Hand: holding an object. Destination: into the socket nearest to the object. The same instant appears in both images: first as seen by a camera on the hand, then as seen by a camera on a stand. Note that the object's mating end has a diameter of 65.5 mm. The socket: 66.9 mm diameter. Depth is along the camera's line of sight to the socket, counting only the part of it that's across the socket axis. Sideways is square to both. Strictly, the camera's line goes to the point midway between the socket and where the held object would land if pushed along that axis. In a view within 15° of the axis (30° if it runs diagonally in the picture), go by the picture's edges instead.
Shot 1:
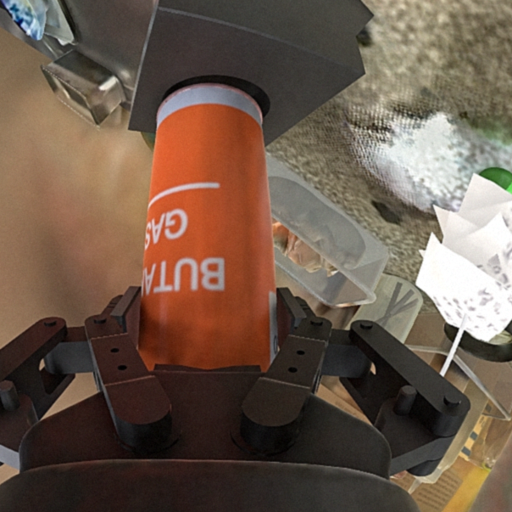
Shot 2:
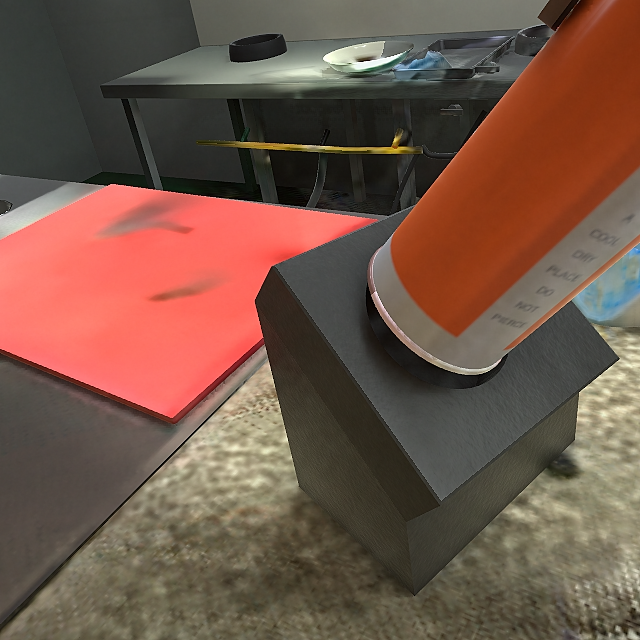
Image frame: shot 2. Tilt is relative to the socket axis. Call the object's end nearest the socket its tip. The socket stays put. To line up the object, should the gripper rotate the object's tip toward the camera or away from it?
Rotate the tip 13.7° away from the camera.

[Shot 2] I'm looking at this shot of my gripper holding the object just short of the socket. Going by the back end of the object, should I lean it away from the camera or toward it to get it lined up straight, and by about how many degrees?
Toward the camera, 13.7°

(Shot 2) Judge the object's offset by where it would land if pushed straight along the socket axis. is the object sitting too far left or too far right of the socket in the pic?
too far left

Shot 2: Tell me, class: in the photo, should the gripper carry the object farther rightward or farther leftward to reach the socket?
It should carry it farther rightward.

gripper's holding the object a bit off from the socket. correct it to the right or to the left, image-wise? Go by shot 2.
to the right

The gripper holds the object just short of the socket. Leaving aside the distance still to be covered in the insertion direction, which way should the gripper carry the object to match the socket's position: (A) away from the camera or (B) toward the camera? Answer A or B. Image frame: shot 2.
A

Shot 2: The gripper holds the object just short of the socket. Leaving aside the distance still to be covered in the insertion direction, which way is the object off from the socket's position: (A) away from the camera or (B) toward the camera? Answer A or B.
B

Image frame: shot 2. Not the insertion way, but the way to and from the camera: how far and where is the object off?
5.5 mm too close to the camera
